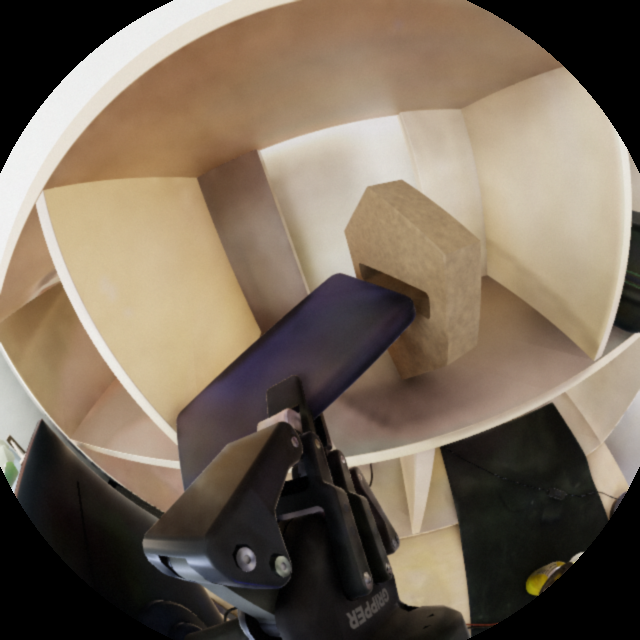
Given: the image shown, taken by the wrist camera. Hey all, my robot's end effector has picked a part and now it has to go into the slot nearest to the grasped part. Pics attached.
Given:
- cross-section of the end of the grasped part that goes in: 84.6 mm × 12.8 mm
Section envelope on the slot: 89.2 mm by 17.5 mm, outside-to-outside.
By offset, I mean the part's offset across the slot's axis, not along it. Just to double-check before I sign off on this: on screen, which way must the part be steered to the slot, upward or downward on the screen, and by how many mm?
Downward, 2.6 mm

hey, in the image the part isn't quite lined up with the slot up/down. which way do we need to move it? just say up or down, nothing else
down

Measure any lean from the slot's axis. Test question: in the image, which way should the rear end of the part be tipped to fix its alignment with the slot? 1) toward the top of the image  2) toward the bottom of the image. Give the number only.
1

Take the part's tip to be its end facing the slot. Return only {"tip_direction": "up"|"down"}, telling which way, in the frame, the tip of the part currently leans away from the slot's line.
{"tip_direction": "up"}

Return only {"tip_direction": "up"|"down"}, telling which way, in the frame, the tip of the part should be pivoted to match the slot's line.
{"tip_direction": "down"}

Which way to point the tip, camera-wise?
Toward the camera.

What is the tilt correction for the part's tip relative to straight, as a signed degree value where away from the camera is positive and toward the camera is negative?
-3°

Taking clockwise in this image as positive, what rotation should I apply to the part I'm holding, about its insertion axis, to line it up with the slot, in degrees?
-4°
